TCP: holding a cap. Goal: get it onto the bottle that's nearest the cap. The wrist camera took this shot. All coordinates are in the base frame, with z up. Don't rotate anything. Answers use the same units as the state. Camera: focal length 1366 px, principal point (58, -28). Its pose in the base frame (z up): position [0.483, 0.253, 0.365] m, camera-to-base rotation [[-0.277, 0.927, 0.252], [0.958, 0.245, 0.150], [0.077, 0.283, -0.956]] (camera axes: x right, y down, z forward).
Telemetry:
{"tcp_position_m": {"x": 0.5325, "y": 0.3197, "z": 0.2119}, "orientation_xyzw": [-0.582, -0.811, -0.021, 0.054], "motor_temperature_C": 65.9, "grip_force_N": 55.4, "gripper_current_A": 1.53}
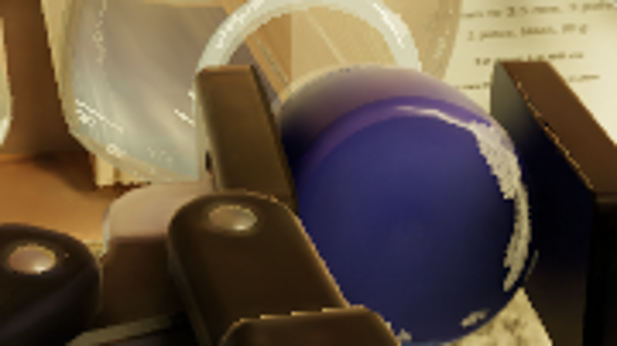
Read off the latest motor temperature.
65.9 C
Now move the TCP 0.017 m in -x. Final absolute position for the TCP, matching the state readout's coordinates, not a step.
{"x": 0.5155, "y": 0.3197, "z": 0.2119}
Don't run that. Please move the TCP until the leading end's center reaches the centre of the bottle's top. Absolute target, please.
{"x": 0.5327, "y": 0.3197, "z": 0.2010}
